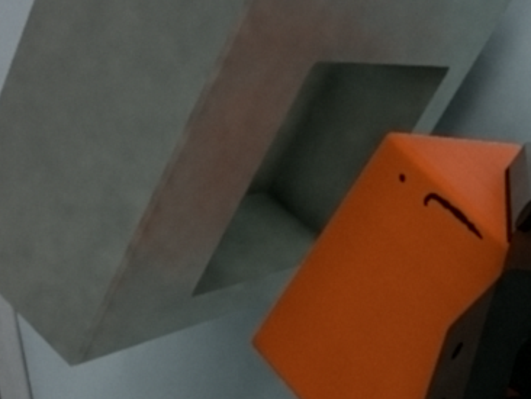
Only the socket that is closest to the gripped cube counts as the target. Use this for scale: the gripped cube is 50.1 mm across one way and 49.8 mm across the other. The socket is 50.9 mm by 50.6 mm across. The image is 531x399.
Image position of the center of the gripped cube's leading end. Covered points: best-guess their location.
[389, 236]
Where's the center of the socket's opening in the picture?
[328, 175]
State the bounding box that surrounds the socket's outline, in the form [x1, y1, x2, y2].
[189, 60, 451, 298]
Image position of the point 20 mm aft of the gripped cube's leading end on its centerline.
[457, 304]
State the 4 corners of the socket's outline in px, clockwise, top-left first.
[314, 60], [451, 66], [338, 254], [189, 298]
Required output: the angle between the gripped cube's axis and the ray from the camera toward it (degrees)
67.1°
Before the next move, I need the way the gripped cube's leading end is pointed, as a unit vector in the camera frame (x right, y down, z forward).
[-0.66, -0.67, 0.33]
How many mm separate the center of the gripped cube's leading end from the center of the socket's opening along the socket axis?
15.1 mm
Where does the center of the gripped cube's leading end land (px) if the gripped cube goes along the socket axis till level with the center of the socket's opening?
[335, 190]
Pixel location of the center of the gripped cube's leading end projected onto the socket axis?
[384, 222]
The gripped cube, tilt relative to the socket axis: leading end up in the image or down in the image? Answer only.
Up
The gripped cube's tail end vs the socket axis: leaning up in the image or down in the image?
Down
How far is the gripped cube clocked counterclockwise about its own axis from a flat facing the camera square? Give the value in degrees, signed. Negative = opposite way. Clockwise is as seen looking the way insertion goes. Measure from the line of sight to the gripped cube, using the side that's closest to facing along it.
24.7
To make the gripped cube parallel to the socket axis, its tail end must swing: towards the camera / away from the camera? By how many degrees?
Away, 5.1°
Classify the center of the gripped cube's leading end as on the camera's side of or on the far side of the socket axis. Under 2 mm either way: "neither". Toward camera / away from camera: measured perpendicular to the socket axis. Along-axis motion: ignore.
Far side
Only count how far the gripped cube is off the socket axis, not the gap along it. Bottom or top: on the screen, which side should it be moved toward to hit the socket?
top
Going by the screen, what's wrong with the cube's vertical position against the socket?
It's low
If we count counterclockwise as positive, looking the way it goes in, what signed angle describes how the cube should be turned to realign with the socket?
2.0°
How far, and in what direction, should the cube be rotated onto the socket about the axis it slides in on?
2.0 degrees counterclockwise
